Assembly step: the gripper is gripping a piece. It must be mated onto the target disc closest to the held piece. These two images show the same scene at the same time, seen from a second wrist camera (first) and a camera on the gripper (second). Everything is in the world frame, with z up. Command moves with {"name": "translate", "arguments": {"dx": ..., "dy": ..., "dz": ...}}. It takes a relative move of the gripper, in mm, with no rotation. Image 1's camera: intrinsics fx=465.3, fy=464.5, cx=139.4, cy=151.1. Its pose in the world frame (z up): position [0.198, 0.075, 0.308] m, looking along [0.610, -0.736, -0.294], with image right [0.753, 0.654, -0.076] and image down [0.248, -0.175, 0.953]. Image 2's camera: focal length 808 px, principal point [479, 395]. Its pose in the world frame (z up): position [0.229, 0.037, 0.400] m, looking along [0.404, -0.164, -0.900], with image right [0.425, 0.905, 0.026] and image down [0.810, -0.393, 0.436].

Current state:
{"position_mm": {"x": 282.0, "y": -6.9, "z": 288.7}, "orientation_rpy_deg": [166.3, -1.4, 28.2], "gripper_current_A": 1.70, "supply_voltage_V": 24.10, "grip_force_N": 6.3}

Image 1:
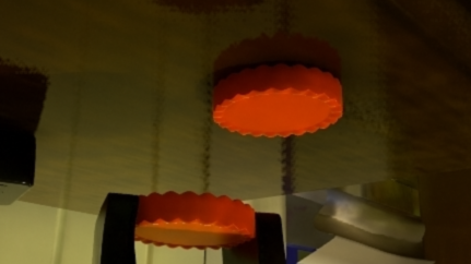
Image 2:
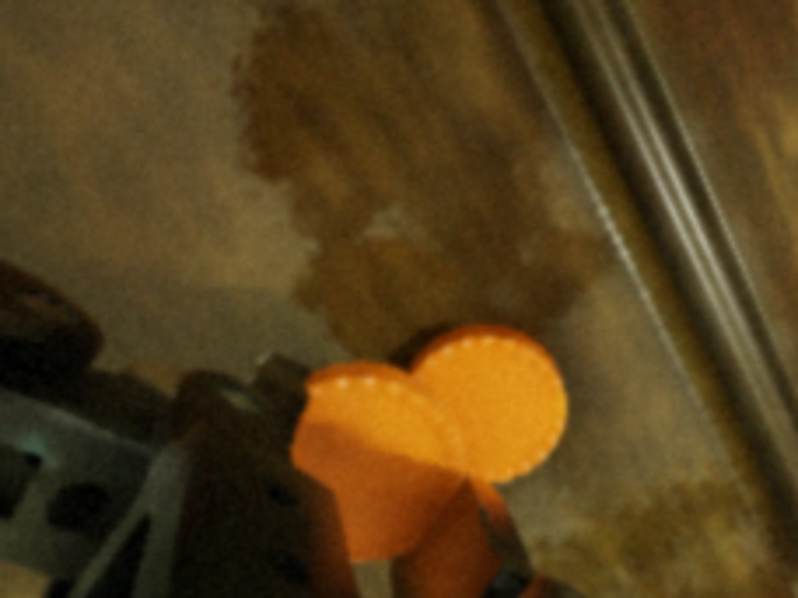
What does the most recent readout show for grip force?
6.3 N

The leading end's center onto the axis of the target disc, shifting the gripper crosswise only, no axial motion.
{"name": "translate", "arguments": {"dx": 13.8, "dy": 15.8, "dz": 0.0}}
